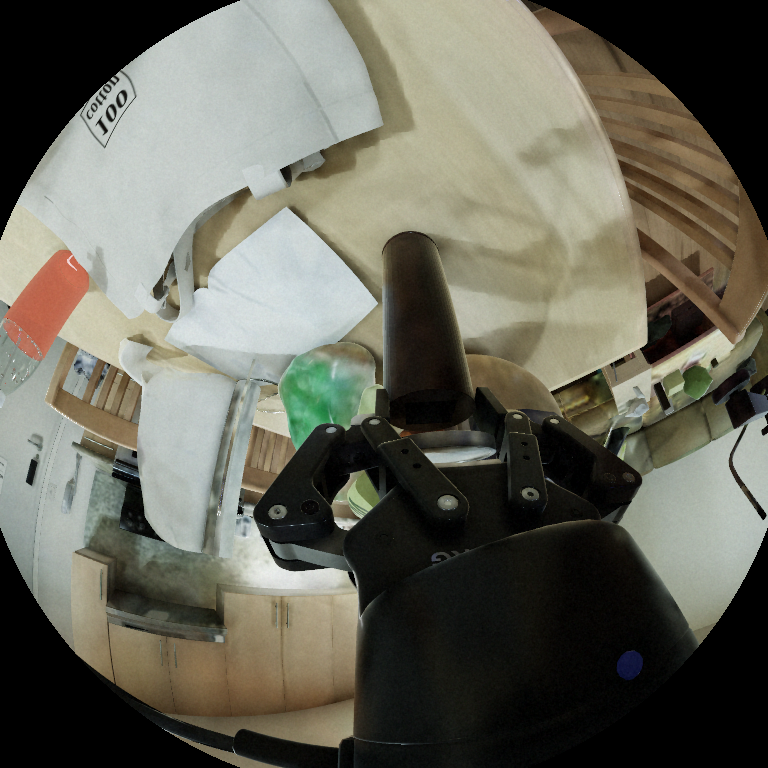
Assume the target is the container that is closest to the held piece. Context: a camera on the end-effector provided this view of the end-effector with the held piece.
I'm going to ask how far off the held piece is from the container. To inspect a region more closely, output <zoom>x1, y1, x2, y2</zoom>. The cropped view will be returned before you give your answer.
<zoom>340, 290, 530, 480</zoom>
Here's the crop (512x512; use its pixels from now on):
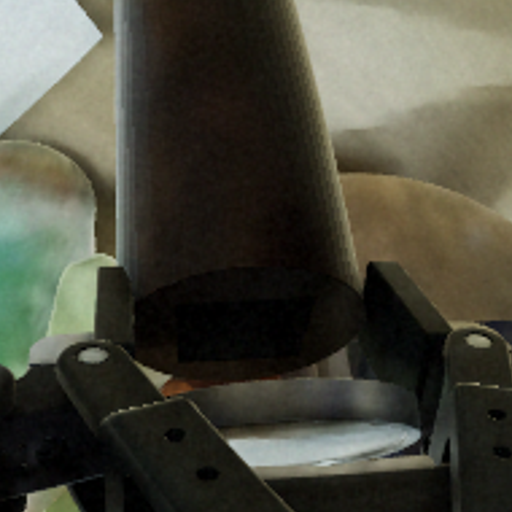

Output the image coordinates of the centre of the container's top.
(242, 332)

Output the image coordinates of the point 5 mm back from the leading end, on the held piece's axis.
(273, 442)

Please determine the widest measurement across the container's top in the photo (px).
251

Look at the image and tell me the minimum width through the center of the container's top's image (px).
113

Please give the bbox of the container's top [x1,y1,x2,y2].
[115, 265, 366, 382]

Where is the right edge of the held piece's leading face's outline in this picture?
(415, 404)

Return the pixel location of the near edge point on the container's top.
(233, 267)

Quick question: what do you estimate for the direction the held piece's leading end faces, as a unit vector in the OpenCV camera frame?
[0.00, -0.91, 0.42]

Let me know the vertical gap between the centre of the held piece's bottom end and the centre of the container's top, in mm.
23.4

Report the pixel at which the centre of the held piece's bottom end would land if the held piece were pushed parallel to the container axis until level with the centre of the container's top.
(260, 310)

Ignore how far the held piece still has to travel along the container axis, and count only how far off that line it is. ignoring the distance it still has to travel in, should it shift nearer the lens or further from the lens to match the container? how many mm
further from the lens, 9.3 mm

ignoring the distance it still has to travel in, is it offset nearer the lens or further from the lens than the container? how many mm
nearer the lens, 9.3 mm

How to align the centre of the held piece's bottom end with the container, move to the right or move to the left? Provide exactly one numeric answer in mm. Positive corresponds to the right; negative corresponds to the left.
-4.3

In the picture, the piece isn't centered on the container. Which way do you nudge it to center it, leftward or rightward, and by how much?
Leftward, 4.3 mm

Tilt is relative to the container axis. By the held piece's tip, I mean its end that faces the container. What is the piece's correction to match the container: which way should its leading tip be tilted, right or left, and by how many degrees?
Left, 1.9 degrees

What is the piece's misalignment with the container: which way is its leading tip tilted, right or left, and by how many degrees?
Right, 1.9 degrees

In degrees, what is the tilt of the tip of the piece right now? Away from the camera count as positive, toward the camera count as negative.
-7.6°
